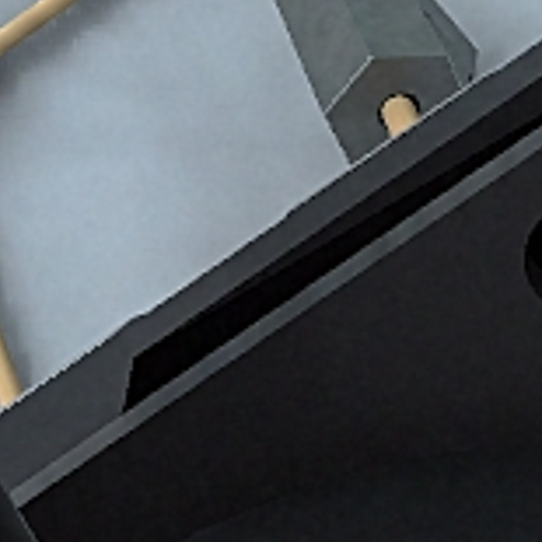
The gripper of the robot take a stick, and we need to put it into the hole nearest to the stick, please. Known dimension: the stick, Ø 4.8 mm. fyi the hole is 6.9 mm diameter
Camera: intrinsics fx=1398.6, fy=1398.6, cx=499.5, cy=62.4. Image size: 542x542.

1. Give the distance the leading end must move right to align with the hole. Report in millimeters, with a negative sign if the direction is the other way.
0.0
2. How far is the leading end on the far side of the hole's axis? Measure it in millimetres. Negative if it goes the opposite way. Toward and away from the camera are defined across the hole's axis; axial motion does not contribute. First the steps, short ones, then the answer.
Leading end at (397, 108), hole at (398, 112)
Gap along the axis ≈ 2.5 mm
Pushed straight in, it lands at (392, 98)
Its miss has a component of 14.7 px towards the camera
Scale that way ≈ 5.1 px/mm
Offset = 14.7 / 5.1 = 2.9 mm
So: -2.9
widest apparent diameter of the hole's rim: 46 px
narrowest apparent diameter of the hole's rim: 34 px
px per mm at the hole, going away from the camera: 5.1
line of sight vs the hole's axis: 41 degrees
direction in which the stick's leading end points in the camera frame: [-0.31, -0.49, 0.82]
